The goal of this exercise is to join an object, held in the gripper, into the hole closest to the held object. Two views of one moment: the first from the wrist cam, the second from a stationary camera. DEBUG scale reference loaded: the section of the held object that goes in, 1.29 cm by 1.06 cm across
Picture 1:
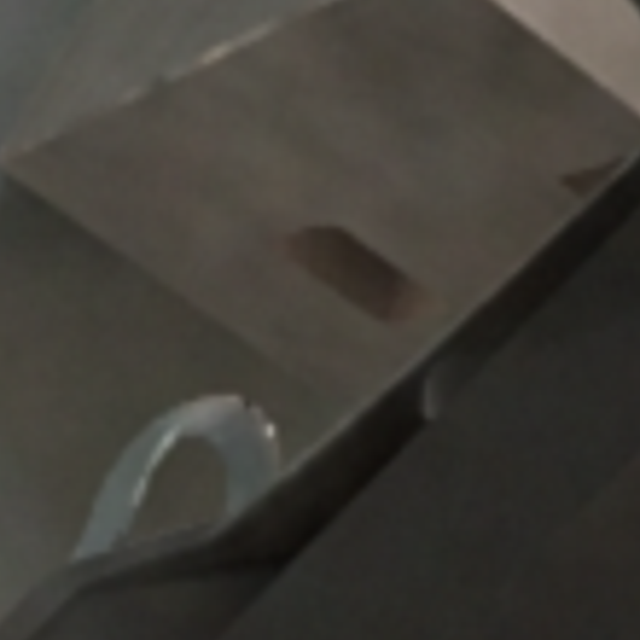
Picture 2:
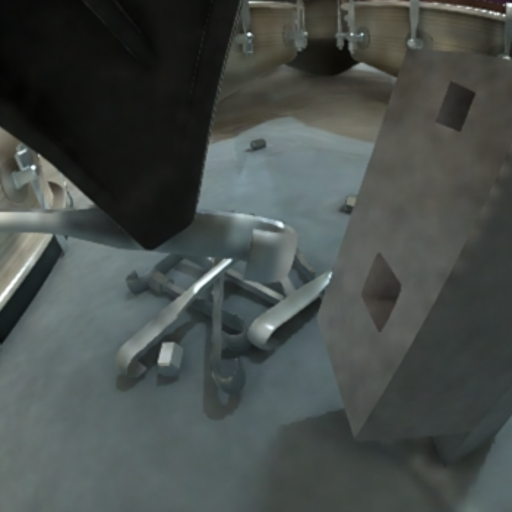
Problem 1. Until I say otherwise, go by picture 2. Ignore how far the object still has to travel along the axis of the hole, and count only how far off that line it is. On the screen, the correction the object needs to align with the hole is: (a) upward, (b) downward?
(b) downward

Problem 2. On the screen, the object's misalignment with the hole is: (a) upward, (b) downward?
(a) upward

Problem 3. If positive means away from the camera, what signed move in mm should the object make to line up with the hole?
-3.8 mm

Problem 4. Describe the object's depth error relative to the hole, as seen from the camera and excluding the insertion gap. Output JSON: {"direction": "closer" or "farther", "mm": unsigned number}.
{"direction": "farther", "mm": 3.8}

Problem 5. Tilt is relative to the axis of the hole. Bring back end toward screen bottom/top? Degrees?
Toward screen bottom, 3°

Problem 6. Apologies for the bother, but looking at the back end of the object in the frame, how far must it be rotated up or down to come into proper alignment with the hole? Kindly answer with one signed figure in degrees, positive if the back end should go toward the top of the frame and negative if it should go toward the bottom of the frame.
-3°

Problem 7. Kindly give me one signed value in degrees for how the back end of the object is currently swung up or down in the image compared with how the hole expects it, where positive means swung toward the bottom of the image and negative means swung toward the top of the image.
-3°
